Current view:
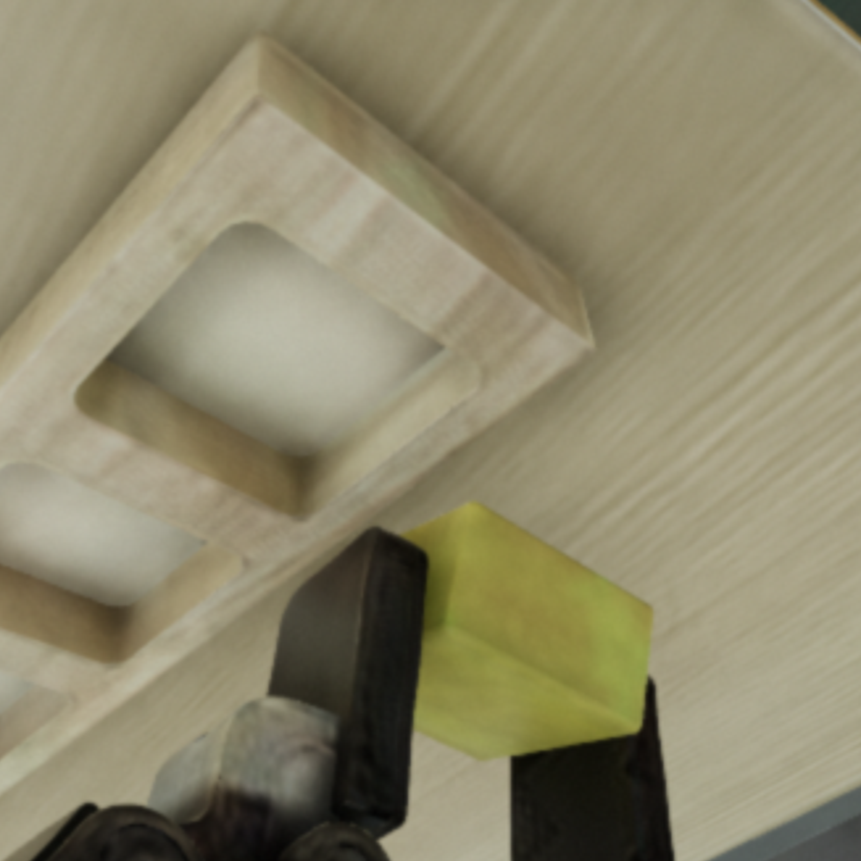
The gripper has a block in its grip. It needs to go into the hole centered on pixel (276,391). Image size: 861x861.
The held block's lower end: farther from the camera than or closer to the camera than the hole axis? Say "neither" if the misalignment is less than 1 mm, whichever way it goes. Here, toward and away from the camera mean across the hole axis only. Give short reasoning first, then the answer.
Leading end at (490, 583), hole at (276, 391)
Gap along the axis ≈ 18.2 mm
Pushed straight in, it lands at (475, 478)
Its miss has a component of 101.3 px farther from the camera
Scale that way ≈ 5.02 px/mm
Offset = 101.3 / 5.02 = 20.2 mm
So: Farther

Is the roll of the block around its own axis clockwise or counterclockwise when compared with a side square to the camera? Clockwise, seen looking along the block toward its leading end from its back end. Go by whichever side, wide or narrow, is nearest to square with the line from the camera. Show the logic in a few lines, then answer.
Across its leading end, its midline runs from (397, 531) to (574, 630)
Square to the camera, that would run from (375, 559) to (607, 607)
So it's rolled about 36° clockwise
So: Clockwise

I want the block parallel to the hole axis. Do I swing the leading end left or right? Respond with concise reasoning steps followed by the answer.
Leading end at (490, 583)
10 mm back along its center line: (476, 652)
If it were straight, that would be at (499, 648)
The difference has a component of 22.2 px left
At about 7.87 px/mm, that's 22.2 / 7.87 = 2.8 mm
Its back end leans asin(2.8 / 10) = 16° that way, so its leading end points right
So: Left

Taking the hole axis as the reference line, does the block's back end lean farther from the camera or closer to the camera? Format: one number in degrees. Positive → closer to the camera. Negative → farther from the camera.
-9

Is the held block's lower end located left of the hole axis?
No

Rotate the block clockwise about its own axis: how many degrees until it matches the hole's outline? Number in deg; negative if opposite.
+6
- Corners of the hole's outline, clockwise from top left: (242, 210), (491, 379), (301, 524), (57, 403)
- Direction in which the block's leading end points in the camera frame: [0.21, -0.83, 0.52]
